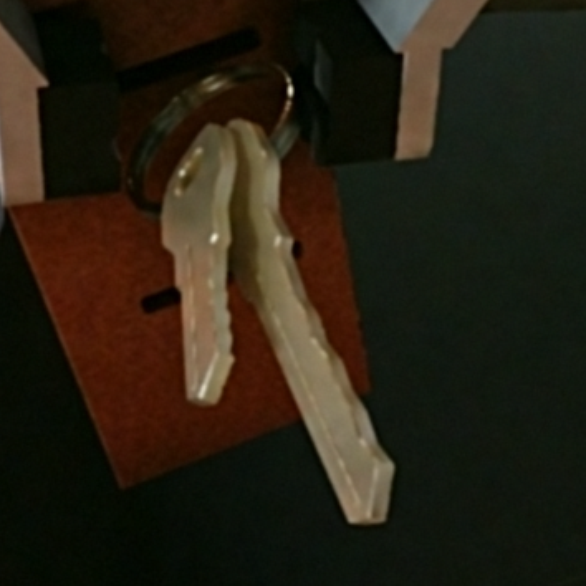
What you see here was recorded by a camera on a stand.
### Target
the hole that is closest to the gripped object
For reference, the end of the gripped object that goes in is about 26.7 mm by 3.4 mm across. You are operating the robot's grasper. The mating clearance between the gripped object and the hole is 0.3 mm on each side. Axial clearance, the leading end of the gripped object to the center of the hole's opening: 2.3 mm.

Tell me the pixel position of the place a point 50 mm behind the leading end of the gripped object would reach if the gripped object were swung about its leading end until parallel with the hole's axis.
(326, 341)

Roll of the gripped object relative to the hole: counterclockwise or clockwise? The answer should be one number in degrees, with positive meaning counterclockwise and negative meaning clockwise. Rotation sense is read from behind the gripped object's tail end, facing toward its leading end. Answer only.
+21

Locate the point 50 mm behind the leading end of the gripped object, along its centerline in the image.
(271, 316)

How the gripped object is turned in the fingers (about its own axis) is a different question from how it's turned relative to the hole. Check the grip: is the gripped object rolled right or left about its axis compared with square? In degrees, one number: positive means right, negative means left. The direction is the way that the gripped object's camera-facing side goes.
-34

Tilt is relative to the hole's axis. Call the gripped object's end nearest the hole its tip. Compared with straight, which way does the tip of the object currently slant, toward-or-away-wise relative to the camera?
Away from the camera

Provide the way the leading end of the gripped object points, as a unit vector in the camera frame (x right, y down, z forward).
[-0.22, -0.51, 0.83]

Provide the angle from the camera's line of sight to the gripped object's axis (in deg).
31 deg

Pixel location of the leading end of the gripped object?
(197, 89)

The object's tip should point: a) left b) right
a

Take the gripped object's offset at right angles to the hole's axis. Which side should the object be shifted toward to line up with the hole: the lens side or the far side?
the lens side

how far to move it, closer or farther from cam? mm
closer, 4.1 mm

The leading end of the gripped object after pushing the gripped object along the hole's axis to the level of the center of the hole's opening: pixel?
(193, 80)

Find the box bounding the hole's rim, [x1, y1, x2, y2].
[68, 24, 262, 110]

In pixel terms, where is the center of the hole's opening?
(167, 67)
